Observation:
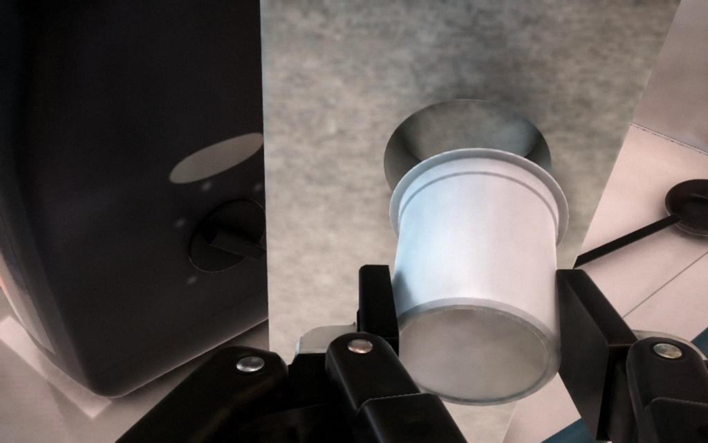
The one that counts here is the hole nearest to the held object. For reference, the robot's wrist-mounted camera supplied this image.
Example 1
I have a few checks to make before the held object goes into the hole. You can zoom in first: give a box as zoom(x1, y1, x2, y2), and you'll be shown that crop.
zoom(280, 10, 650, 380)
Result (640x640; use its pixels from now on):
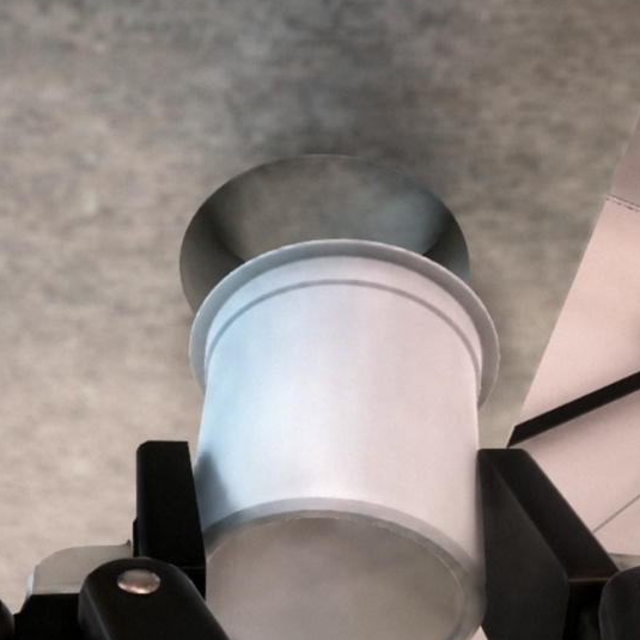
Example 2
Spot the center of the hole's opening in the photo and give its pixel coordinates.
(321, 274)
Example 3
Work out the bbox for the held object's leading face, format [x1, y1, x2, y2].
[190, 234, 498, 458]
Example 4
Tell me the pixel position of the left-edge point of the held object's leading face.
(190, 347)
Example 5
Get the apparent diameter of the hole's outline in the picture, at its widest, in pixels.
290 px
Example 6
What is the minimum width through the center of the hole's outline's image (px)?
223 px
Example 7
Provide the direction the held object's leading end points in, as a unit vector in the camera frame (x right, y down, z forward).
[0.15, -0.68, 0.71]
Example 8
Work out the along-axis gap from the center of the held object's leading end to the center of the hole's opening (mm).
19.4 mm
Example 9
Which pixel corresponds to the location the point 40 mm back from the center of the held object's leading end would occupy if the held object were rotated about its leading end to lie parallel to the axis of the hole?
(332, 566)
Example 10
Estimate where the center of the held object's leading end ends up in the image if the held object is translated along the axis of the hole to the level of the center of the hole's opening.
(344, 273)
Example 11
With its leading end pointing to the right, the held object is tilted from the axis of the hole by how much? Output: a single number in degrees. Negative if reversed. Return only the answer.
0.4
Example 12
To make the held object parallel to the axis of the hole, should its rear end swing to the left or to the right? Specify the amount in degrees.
right, 0.4 degrees
